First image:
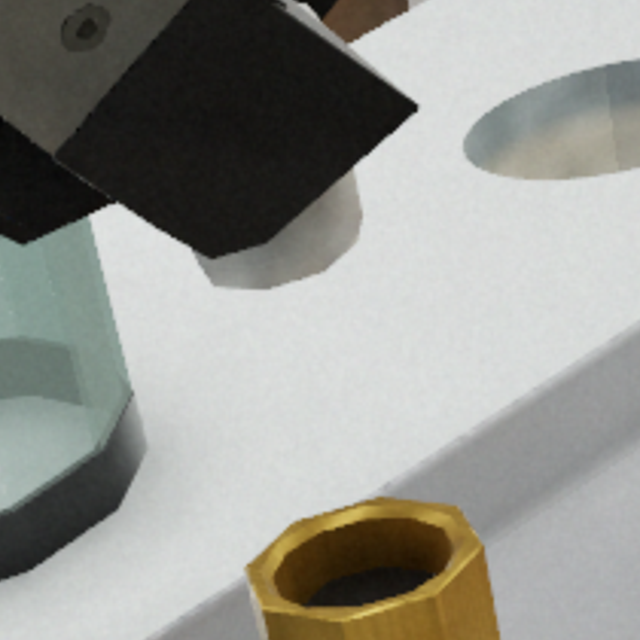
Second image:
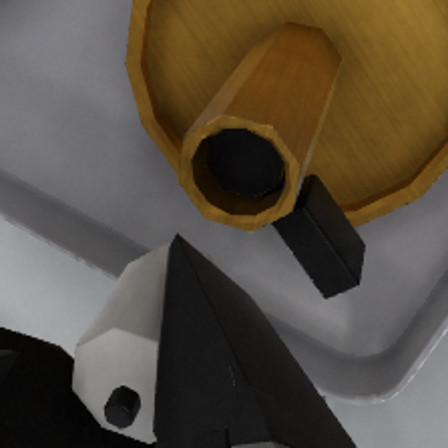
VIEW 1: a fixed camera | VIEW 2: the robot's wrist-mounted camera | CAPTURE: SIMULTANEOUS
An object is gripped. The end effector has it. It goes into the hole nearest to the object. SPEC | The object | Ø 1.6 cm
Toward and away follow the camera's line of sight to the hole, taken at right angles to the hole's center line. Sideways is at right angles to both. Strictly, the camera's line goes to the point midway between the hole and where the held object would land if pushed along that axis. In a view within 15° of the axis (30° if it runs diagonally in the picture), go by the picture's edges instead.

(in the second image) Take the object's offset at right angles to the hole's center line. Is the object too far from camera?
Yes
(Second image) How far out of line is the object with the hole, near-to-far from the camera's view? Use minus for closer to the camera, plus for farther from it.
+2.1 mm
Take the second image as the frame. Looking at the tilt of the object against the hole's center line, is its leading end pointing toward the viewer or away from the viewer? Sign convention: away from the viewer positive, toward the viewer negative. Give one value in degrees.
1
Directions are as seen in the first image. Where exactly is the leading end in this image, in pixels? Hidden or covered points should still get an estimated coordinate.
(279, 256)
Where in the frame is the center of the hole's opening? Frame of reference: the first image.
(361, 555)
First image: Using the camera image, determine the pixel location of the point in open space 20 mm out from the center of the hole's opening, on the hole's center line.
(325, 383)
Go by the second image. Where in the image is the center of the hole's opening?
(236, 175)
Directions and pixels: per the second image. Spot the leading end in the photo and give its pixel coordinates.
(182, 286)
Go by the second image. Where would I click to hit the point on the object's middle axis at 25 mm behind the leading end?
(123, 405)
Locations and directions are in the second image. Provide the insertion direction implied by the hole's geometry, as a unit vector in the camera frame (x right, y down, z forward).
[0.31, -0.32, 0.89]
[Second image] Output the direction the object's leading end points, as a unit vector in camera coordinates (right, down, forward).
[0.29, -0.32, 0.90]
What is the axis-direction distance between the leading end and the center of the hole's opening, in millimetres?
33.8 mm
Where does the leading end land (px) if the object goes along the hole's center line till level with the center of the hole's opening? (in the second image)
(235, 185)
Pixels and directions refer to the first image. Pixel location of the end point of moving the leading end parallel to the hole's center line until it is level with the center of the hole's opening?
(342, 553)
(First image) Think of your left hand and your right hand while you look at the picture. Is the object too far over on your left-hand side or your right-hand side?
It's too far over on the left-hand side.
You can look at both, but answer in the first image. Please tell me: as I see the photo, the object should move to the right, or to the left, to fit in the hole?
To the right
